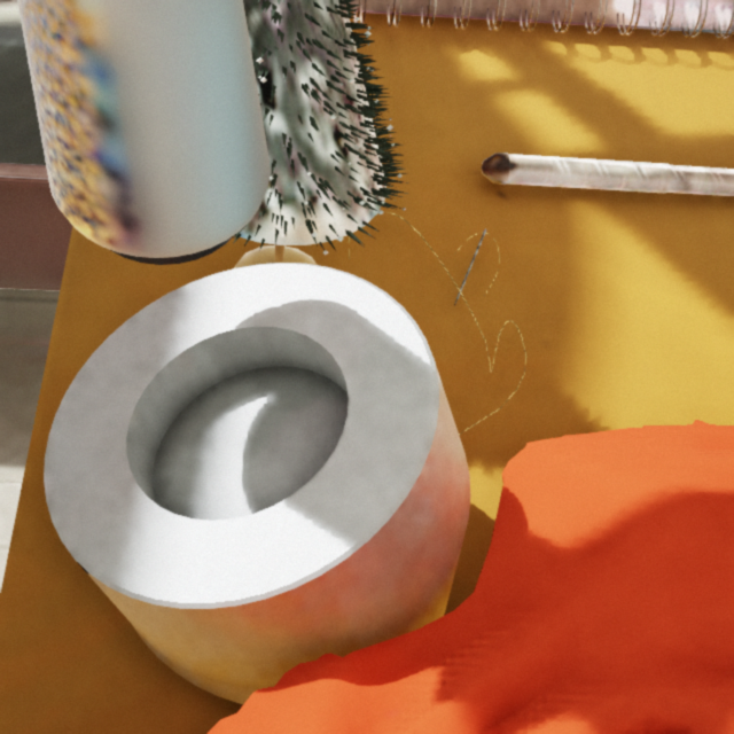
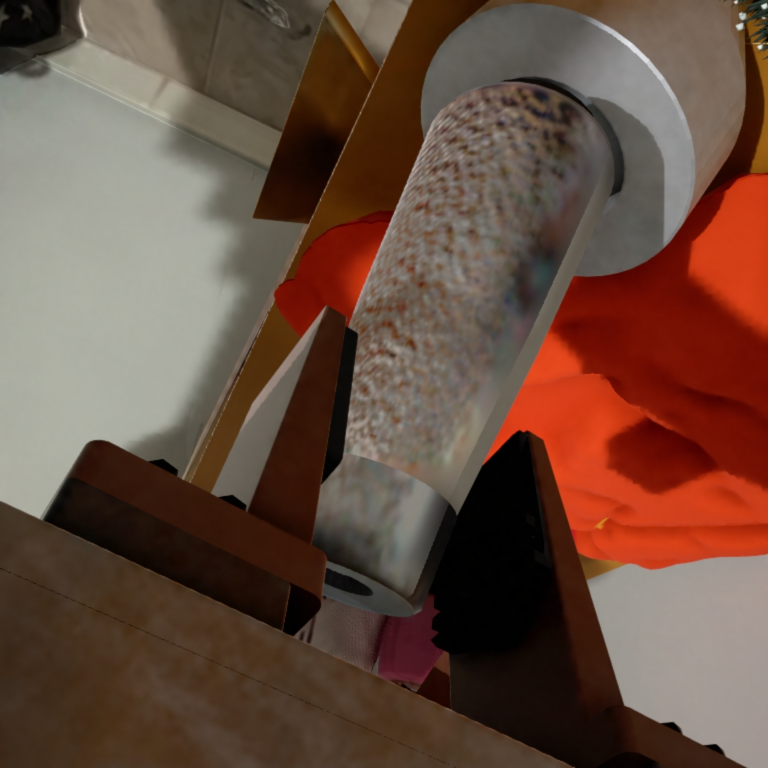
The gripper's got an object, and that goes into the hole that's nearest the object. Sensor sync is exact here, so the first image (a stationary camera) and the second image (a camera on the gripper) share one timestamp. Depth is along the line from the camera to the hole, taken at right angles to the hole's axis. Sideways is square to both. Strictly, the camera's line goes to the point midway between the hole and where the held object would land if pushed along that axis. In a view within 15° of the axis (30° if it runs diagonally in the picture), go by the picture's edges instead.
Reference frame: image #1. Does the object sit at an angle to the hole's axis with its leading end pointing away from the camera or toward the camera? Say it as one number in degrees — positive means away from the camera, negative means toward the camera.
7

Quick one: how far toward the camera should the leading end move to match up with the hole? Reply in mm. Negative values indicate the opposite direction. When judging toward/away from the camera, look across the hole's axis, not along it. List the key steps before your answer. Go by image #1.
Image #1: leading end at (167, 208), hole at (235, 418)
Image #2: leading end at (530, 135), hole at (544, 157)
Let g be the gap along the axis, d the offset away from image #1's camera, and s the offset to the right in image #1
s ≈ 8.1 mm
In image #1 it looks 43.8 mm out along the axis: 0.64 g + 0.77 d - 0.02 s = 43.8
In image #2 it looks -1.5 mm out along the axis: 0.67 g - 0.67 d - 0.32 s = -1.5
Solving: g = 32.1 mm, d = 30.4 mm
Answer: 30.4

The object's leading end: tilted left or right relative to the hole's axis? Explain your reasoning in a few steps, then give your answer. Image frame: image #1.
Leading end at (167, 208)
30 mm back along its center line: (148, 93)
If it were straight, that would be at (108, 96)
The difference has a component of 36.4 px right
At about 5.46 px/mm, that's 36.4 / 5.46 = 6.7 mm
Its back end leans asin(6.7 / 30) = 13° that way, so its leading end points left
Answer: Left
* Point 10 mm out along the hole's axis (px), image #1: (220, 390)
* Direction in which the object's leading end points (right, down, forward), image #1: [-0.01, 0.60, 0.80]
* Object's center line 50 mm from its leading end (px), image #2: (459, 303)
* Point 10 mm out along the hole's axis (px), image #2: (527, 176)
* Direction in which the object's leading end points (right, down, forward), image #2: [0.37, -0.82, 0.44]
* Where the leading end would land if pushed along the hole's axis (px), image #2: (592, 68)
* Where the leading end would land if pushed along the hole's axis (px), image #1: (218, 307)

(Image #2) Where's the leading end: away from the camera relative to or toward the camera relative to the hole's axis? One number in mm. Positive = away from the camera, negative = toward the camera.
-30.9

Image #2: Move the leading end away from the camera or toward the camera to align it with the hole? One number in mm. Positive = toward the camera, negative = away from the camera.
-30.9
